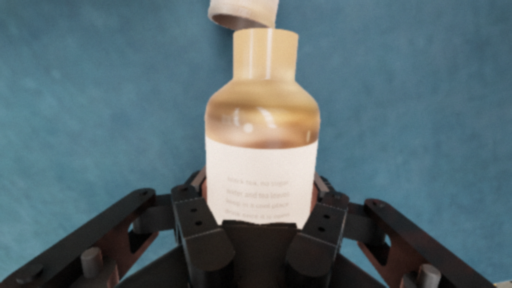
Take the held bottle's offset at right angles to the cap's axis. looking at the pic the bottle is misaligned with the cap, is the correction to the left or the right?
to the left
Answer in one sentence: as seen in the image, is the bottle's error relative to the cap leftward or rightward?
Its error is rightward.
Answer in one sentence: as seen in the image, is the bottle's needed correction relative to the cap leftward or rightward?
Its needed correction is leftward.
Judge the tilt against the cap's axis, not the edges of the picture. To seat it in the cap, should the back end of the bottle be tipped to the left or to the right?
left
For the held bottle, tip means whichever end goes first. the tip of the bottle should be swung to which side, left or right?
right
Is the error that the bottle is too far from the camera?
No
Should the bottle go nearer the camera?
No
